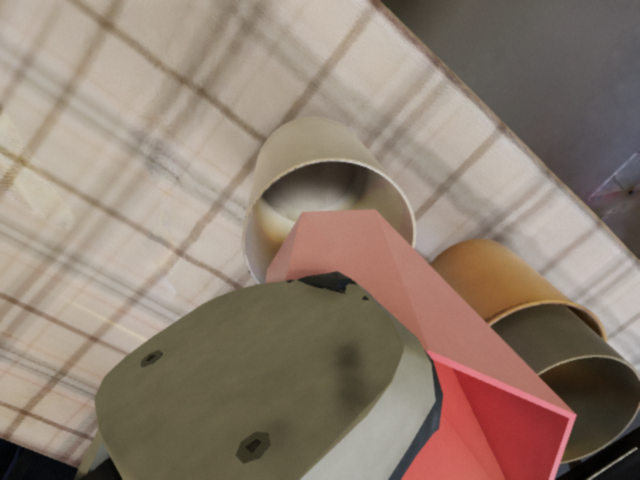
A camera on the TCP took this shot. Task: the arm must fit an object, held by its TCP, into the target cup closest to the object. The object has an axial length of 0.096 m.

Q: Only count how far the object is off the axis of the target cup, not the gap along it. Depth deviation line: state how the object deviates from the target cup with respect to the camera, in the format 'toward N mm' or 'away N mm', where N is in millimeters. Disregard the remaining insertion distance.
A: away 3.9 mm
